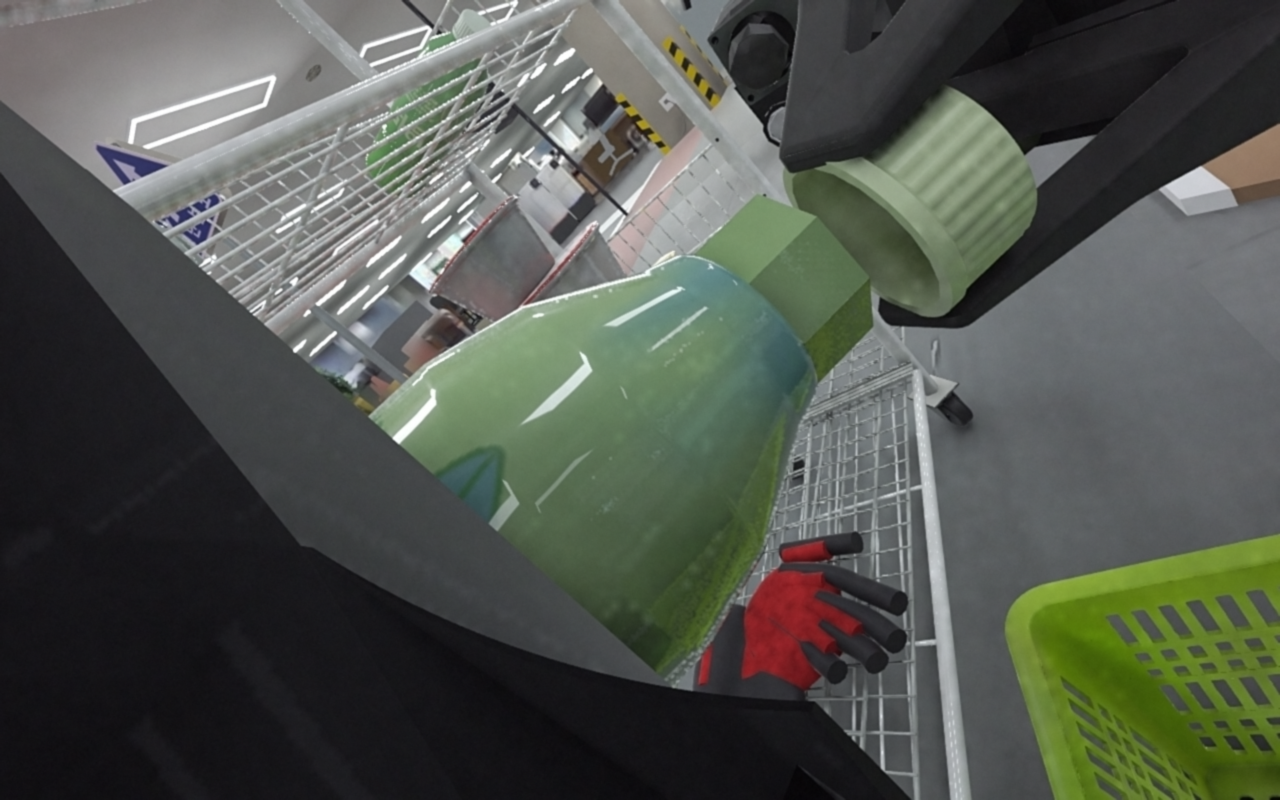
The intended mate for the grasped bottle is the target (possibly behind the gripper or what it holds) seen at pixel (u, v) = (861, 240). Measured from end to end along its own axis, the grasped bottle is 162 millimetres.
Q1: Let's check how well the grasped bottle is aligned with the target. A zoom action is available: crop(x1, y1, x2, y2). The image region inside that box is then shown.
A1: crop(340, 60, 1000, 720)
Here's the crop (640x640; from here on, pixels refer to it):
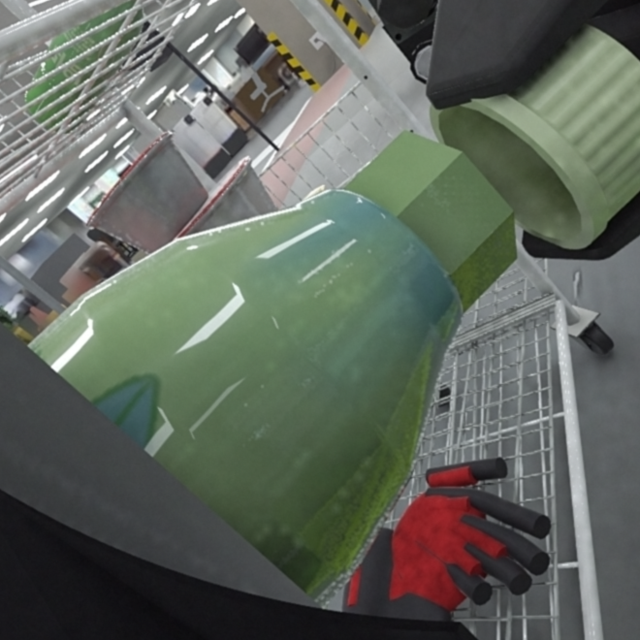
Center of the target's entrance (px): (505, 174)
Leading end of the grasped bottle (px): (446, 202)
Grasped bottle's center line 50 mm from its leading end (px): (212, 437)
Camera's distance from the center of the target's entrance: 9.3 cm
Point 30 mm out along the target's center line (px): (368, 313)
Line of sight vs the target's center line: 71°
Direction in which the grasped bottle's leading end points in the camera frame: [0.71, -0.70, 0.11]
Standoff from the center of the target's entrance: 10 mm
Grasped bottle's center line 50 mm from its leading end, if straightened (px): (227, 427)
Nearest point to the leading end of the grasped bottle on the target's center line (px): (460, 220)
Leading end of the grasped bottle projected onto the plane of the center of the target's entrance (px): (492, 156)

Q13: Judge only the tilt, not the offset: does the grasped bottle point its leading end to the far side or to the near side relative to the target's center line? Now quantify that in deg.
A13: Far side, 13°

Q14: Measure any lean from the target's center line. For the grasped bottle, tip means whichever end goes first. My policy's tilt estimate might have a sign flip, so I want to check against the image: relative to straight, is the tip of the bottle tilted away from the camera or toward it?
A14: The tip is tilted away from the camera.

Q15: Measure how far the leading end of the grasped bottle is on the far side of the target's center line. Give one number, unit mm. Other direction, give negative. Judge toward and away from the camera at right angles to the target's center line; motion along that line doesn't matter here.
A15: -2

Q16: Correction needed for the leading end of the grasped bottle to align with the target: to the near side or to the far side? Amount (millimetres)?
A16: Far side, 2 mm

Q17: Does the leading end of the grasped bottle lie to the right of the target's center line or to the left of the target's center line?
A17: Left

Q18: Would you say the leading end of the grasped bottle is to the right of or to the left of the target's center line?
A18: Left
